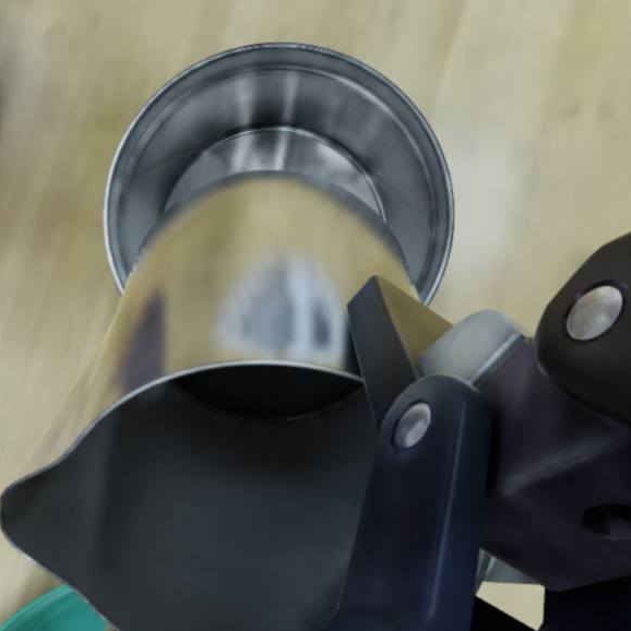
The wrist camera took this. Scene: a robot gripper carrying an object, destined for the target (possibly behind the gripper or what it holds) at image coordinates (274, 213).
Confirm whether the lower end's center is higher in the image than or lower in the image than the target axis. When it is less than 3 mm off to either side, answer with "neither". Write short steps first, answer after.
Lower end at (267, 308), target at (274, 213)
Gap along the axis ≈ 22.1 mm
Pushed straight in, it lands at (266, 310)
Its miss has a component of 96.4 px down in the image
Scale that way ≈ 3.11 px/mm
Offset = 96.4 / 3.11 = 31.0 mm
Final answer: Lower

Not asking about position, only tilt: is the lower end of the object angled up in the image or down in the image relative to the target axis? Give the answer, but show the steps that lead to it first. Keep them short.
Lower end at (267, 308)
50 mm back along its center line: (266, 413)
If it were straight, that would be at (270, 300)
The difference has a component of 113.9 px down in the image
At about 4.86 px/mm, that's 113.9 / 4.86 = 23.4 mm
Its top leans asin(23.4 / 50) = 28° that way, so its lower end points up in the image
Final answer: Up

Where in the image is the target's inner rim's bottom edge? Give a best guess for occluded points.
(275, 385)

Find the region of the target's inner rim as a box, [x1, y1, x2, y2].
[108, 47, 448, 383]

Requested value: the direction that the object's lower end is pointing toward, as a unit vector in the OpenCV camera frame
[0.09, -0.43, 0.90]
